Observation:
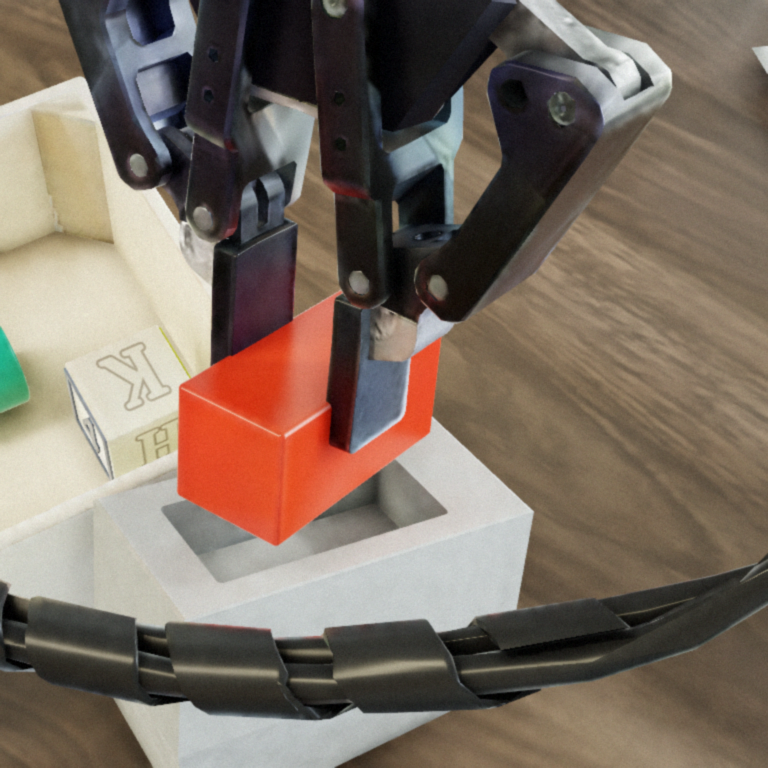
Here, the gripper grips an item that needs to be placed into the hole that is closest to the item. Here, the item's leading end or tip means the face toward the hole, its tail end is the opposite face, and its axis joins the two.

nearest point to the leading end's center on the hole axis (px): (309, 473)
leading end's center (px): (308, 464)

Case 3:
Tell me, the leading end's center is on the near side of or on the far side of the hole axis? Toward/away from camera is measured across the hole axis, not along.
far side

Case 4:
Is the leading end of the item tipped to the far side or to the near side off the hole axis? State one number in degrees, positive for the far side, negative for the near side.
1
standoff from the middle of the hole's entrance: 10.8 mm

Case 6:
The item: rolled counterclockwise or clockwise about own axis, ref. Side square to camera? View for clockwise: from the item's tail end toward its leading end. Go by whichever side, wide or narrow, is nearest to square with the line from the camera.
clockwise
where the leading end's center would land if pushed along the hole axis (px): (305, 501)

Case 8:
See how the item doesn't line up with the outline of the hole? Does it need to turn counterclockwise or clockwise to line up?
clockwise
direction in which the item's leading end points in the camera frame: [-0.09, 0.84, 0.54]

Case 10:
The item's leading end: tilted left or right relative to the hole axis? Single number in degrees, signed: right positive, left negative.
0
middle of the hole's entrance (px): (305, 510)

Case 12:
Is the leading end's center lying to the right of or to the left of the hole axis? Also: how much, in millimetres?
0.3 mm left
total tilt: 1°
